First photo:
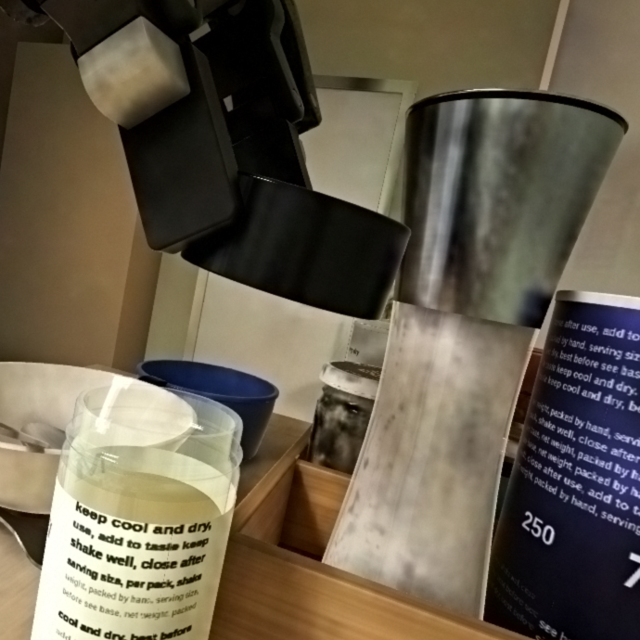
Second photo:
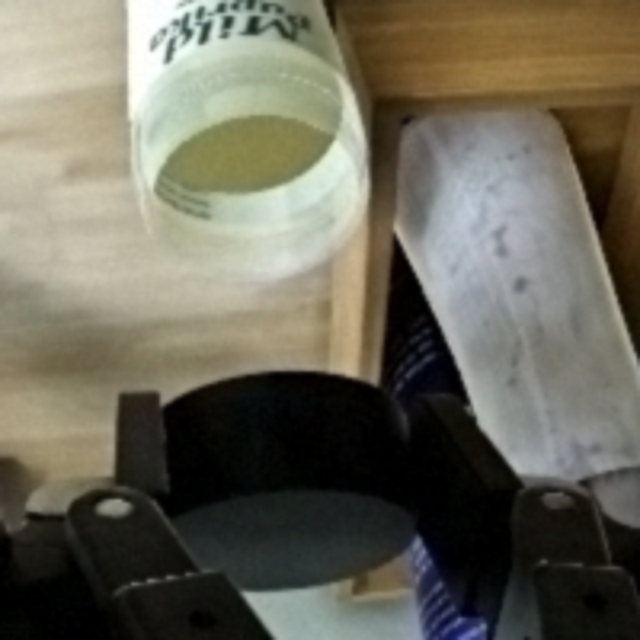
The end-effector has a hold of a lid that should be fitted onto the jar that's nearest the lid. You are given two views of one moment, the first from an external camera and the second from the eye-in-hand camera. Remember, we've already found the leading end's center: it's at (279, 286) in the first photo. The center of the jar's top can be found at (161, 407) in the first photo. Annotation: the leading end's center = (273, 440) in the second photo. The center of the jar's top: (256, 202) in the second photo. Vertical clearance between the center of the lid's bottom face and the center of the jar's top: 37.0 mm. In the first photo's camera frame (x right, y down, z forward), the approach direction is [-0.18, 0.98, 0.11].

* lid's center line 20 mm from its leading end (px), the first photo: (306, 203)
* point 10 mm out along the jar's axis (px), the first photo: (168, 370)
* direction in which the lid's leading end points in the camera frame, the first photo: [-0.30, 0.94, 0.18]
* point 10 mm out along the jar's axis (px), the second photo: (262, 238)
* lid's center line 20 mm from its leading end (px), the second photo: (281, 542)
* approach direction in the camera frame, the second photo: [0.02, -0.74, 0.67]
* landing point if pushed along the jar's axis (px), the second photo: (255, 293)
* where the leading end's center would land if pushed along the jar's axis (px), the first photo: (249, 434)
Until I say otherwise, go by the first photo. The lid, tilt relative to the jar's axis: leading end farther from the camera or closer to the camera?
farther
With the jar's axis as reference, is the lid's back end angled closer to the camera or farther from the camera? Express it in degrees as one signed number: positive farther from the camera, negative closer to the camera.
-4
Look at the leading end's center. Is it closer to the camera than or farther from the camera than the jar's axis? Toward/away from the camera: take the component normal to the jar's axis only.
closer
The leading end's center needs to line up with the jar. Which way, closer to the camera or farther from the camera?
farther
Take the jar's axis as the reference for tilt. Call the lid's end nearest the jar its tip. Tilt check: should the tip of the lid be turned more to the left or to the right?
right
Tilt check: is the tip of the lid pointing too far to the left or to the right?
left
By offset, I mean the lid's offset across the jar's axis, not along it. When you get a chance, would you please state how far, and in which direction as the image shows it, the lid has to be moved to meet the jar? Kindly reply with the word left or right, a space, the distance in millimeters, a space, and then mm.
left 23 mm
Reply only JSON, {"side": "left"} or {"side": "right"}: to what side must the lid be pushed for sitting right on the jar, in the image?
{"side": "left"}
